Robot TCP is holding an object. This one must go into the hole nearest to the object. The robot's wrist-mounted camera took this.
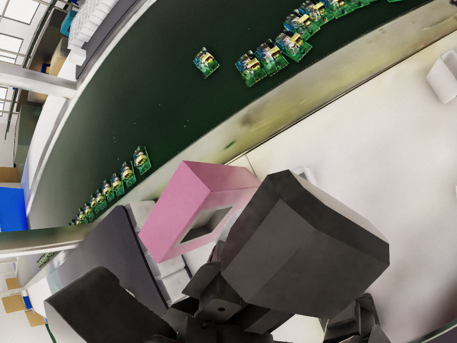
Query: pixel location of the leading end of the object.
(238, 219)
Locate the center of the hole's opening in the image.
(207, 224)
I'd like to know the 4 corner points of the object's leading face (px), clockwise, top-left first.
(231, 212), (260, 198), (243, 224), (214, 241)
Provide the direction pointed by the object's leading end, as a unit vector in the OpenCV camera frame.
[-0.71, -0.58, 0.41]
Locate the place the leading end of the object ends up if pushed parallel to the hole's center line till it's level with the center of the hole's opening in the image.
(227, 207)
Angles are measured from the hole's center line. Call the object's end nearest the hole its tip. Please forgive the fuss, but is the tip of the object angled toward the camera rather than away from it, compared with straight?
No
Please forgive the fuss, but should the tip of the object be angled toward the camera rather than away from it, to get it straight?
Yes
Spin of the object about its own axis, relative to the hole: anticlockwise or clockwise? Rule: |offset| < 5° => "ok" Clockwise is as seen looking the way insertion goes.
Anticlockwise
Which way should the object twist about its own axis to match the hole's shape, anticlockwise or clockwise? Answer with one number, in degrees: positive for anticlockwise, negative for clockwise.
-10
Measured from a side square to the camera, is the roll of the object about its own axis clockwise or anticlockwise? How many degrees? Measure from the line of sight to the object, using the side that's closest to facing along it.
35° anticlockwise
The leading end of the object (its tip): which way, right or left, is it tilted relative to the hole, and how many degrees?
Left, 4°
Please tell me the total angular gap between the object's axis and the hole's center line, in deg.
5
